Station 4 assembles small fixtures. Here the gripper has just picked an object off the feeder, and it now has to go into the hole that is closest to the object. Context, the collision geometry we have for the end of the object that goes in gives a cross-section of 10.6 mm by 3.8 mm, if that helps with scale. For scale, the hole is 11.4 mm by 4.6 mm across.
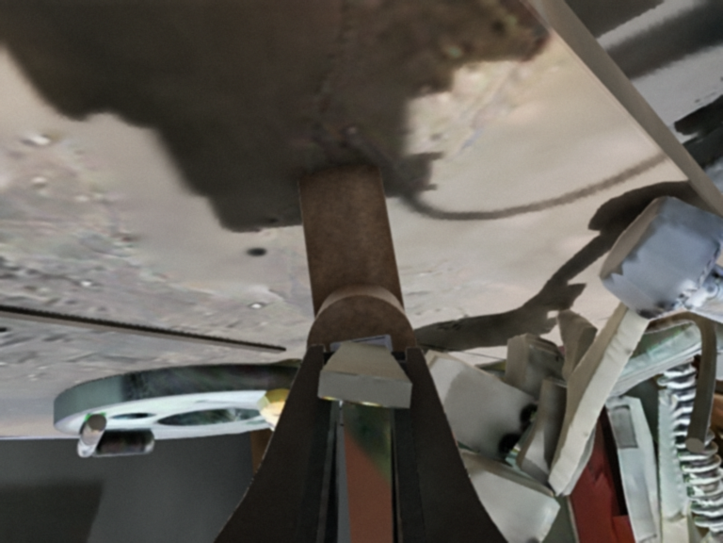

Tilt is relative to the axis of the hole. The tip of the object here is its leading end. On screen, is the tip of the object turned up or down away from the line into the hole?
down

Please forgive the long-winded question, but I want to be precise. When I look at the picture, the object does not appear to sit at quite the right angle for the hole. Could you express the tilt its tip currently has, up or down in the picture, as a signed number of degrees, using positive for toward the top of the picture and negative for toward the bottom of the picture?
-6°

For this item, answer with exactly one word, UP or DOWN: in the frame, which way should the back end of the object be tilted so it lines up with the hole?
DOWN

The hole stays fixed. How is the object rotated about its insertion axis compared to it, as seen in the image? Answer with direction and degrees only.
clockwise 15 degrees

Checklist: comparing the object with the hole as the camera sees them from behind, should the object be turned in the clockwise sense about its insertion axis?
No

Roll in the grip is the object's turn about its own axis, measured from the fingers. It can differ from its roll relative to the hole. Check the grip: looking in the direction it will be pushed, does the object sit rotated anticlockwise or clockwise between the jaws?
It sits rotated clockwise between the jaws.
